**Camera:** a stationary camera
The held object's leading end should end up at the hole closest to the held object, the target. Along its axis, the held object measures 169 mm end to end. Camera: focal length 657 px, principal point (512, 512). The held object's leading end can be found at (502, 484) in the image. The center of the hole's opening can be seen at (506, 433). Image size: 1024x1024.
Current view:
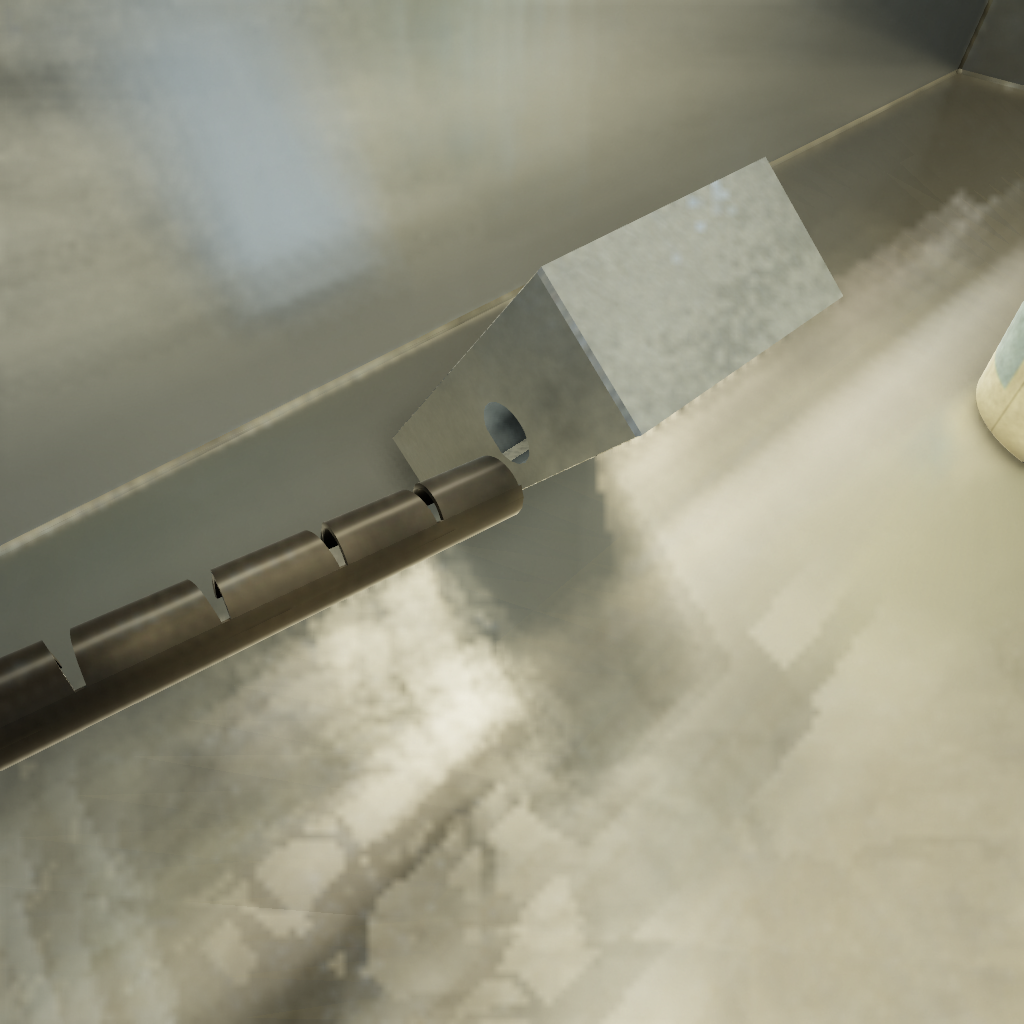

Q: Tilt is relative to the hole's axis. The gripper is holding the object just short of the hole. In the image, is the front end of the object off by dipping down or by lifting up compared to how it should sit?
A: down
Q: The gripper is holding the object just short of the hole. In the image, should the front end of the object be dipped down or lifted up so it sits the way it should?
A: up
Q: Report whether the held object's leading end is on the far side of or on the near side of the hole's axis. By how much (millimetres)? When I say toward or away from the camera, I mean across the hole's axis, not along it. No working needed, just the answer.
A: Near side, 3.6 mm
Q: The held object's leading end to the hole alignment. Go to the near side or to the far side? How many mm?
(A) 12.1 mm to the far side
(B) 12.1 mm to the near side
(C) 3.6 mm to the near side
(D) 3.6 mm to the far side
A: D
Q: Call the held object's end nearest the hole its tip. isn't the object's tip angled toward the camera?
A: no
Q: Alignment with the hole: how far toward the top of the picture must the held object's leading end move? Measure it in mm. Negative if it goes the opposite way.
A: 6.7
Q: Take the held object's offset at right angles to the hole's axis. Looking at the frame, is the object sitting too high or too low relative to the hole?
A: Too low
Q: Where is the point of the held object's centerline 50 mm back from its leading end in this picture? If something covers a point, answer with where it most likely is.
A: (184, 628)
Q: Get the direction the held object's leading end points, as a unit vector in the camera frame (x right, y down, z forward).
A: [0.75, -0.37, 0.54]
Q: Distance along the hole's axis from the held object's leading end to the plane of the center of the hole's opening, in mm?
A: 7.3 mm
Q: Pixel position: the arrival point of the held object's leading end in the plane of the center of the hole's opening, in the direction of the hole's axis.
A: (535, 462)
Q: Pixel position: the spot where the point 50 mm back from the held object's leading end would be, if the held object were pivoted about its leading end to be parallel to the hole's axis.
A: (210, 674)
